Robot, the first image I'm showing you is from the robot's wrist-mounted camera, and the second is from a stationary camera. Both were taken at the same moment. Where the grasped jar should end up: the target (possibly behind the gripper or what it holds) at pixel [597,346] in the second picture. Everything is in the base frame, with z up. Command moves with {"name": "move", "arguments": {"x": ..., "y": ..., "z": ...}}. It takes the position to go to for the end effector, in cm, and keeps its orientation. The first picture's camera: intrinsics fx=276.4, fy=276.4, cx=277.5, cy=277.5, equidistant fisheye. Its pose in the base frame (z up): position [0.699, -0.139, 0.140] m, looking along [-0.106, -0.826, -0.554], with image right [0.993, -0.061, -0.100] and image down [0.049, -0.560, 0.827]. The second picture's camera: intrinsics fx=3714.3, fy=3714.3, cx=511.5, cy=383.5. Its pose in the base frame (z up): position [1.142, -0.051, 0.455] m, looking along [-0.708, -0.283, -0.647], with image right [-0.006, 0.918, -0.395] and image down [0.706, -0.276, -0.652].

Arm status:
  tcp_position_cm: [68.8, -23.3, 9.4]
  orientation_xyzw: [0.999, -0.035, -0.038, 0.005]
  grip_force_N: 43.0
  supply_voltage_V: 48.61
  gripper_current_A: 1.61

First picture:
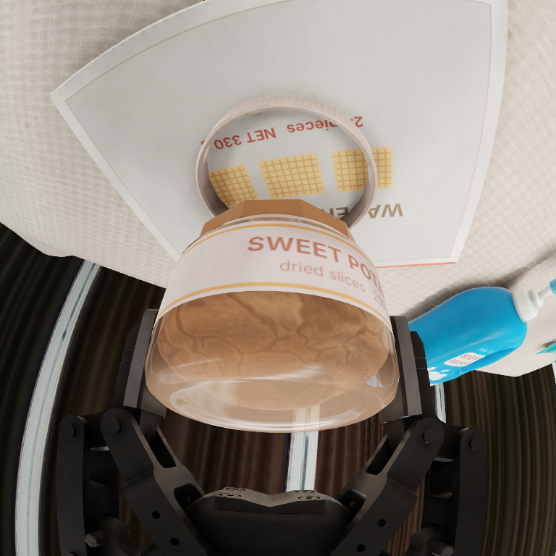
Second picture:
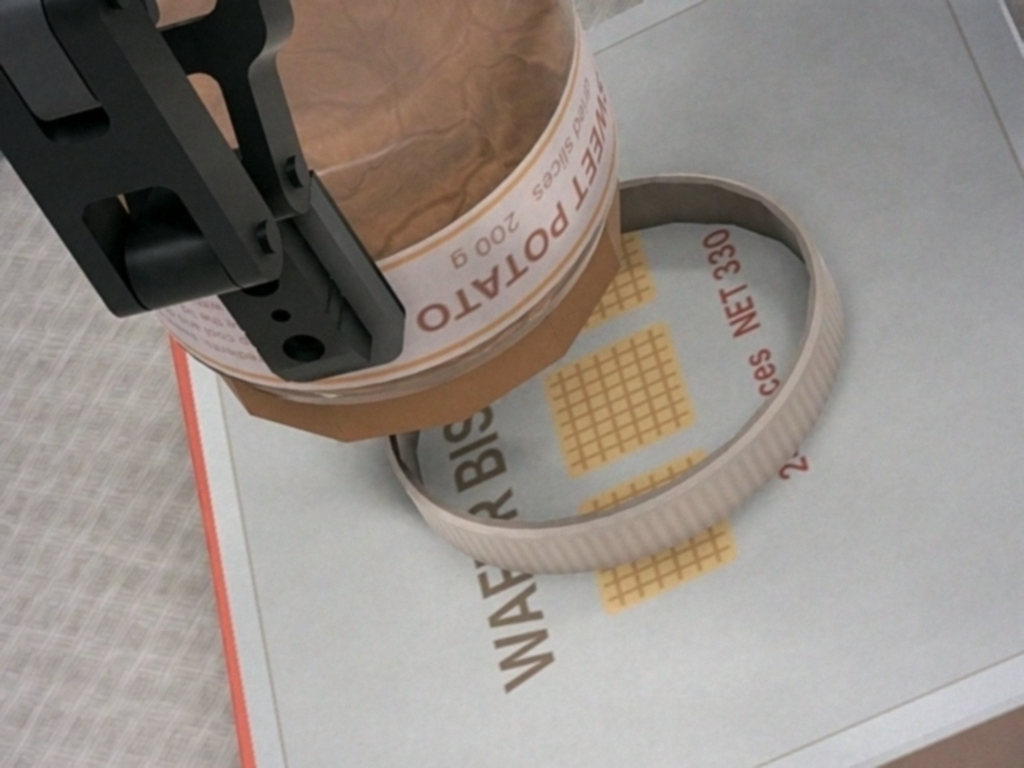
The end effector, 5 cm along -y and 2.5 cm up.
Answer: {"name": "move", "arguments": {"x": 68.8, "y": -28.3, "z": 11.9}}
